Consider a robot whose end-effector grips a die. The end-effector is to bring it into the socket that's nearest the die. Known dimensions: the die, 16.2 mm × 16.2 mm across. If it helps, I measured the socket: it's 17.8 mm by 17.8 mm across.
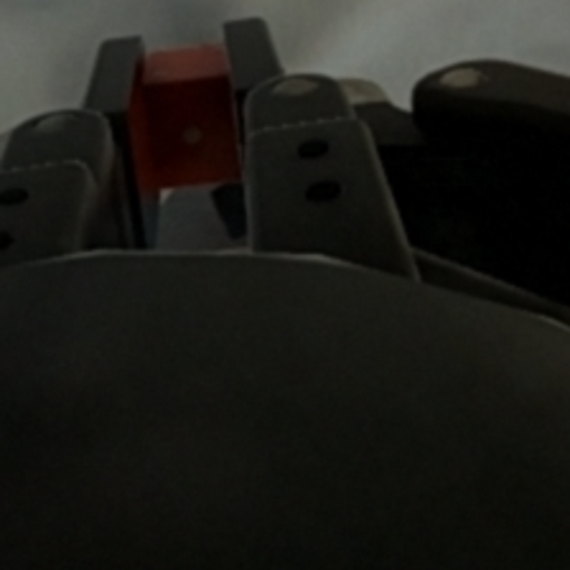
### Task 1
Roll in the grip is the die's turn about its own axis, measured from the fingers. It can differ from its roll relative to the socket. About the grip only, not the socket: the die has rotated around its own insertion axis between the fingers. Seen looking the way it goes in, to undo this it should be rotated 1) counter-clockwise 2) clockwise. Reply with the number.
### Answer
1
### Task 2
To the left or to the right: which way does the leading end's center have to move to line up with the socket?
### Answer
right
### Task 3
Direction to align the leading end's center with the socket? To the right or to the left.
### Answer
right
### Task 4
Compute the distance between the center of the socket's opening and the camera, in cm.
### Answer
18.6 cm
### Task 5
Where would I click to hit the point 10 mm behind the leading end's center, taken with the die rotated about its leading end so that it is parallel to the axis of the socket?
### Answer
[179, 107]
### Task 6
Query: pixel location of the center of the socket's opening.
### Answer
[271, 189]
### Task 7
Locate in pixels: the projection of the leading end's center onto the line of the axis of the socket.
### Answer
[247, 138]
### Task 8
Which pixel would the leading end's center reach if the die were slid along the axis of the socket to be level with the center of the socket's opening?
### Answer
[230, 216]
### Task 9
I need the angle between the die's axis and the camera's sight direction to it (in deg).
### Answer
67°
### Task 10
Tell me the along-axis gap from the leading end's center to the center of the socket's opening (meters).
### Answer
0.0093 m
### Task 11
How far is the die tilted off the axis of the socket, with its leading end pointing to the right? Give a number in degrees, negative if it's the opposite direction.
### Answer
-15
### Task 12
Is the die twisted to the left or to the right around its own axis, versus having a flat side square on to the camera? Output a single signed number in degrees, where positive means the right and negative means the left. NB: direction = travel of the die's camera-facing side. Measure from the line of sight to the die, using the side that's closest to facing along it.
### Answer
-10
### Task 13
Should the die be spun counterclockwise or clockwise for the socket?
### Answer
Counterclockwise
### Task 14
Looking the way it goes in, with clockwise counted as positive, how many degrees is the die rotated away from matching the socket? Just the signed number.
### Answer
+17
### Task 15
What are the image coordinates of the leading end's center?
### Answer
[206, 164]
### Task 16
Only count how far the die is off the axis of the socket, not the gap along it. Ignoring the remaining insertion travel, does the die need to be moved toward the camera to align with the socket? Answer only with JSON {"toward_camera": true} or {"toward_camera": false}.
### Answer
{"toward_camera": false}
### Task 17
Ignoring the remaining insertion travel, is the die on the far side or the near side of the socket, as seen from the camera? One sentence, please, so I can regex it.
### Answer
It is on the near side.
